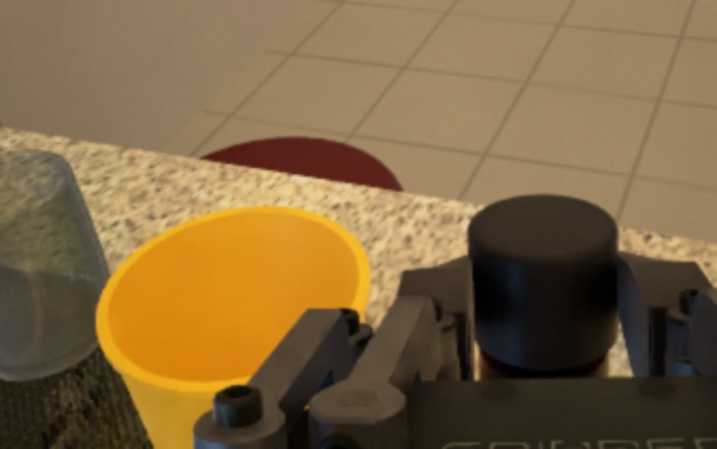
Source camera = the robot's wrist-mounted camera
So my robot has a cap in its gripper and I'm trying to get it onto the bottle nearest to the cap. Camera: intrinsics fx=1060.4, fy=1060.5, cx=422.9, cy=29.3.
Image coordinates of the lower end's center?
[544, 327]

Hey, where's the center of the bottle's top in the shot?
[543, 335]

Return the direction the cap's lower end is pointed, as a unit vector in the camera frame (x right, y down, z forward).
[0.05, 0.96, 0.27]

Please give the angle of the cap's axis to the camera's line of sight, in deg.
58

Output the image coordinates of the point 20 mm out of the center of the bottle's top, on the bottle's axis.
[541, 261]

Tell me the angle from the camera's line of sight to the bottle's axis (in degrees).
47

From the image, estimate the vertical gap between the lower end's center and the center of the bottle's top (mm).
4.2

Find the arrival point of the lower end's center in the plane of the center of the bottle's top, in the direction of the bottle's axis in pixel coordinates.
[544, 342]

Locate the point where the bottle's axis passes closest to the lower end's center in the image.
[542, 320]

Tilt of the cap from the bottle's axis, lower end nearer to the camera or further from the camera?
Nearer

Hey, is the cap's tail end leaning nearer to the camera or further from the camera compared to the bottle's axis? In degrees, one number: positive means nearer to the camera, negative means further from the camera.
-11

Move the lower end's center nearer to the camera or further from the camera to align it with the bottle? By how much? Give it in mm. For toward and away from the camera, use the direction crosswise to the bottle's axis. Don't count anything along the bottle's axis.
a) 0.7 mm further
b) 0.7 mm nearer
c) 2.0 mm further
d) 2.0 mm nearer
c

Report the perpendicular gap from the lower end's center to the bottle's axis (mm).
2.0
